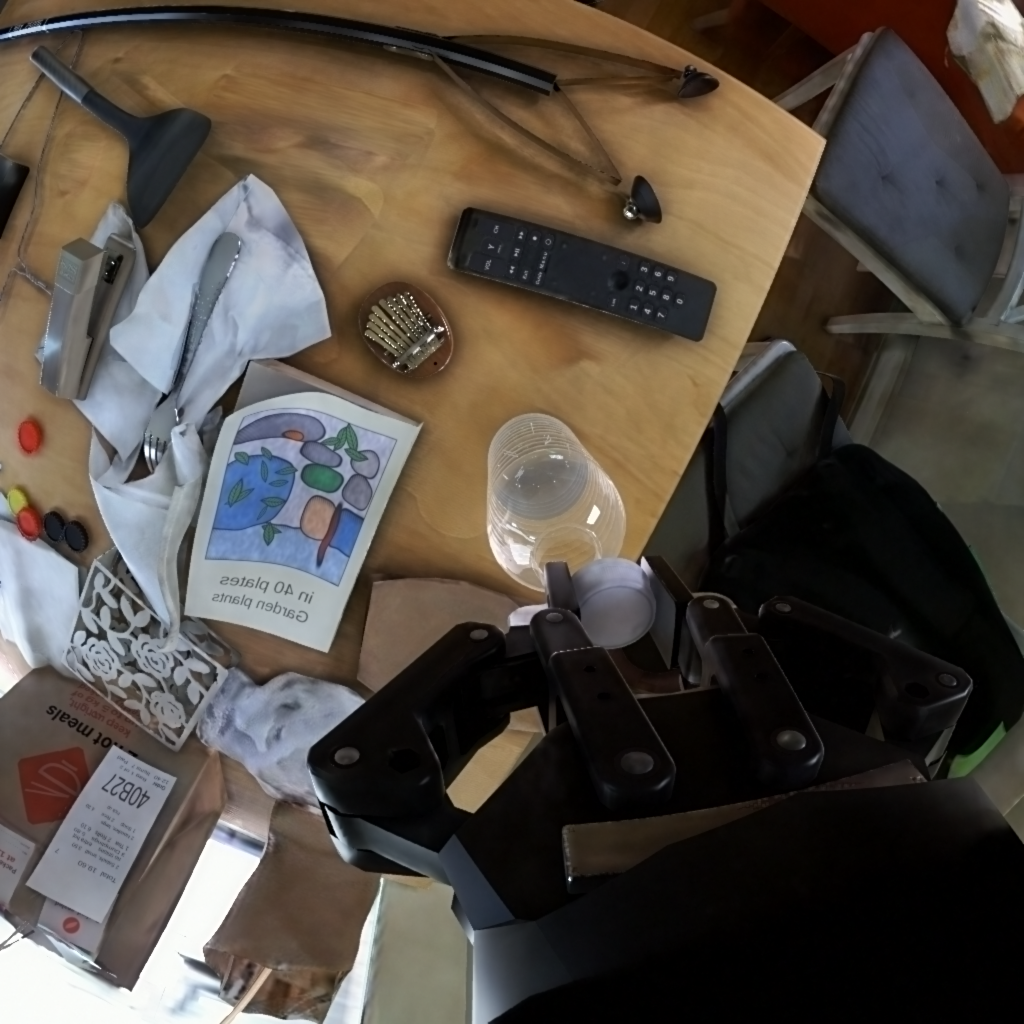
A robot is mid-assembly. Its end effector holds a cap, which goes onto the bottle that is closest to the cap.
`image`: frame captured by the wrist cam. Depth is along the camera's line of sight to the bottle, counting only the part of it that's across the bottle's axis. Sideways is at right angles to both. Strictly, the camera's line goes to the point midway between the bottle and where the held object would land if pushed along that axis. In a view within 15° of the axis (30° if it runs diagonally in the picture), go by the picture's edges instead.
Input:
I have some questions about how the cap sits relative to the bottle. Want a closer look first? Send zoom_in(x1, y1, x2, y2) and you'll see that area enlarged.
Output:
zoom_in(470, 450, 700, 680)
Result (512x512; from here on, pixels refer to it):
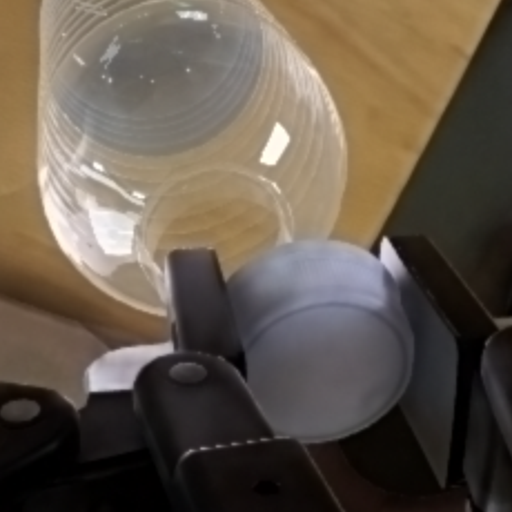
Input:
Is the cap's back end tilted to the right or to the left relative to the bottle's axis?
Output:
Left
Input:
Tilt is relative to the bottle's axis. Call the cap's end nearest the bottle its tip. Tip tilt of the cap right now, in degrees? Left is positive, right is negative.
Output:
-3.8°
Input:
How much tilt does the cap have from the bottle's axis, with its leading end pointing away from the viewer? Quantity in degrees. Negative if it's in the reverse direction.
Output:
-7.9
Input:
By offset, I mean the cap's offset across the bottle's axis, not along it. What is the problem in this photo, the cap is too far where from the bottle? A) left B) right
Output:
B
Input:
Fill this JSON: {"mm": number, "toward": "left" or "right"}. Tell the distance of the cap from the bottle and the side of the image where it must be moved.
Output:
{"mm": 8.4, "toward": "left"}
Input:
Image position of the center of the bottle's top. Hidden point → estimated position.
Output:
(216, 241)
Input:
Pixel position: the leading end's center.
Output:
(305, 321)
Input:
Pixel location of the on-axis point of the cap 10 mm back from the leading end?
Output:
(317, 365)
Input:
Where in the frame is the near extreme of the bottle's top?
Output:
(188, 170)
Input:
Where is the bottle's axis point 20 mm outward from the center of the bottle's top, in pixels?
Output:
(233, 292)
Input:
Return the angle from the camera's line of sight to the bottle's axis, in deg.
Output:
24.8°
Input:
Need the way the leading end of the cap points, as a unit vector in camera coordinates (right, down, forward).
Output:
[-0.02, -0.46, 0.89]
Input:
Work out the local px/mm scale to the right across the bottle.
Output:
5.9
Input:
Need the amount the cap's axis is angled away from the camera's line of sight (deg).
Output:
38.0°
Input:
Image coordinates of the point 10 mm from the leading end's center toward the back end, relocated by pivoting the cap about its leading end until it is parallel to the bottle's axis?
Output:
(319, 355)
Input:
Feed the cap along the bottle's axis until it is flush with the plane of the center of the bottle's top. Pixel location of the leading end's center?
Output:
(263, 225)
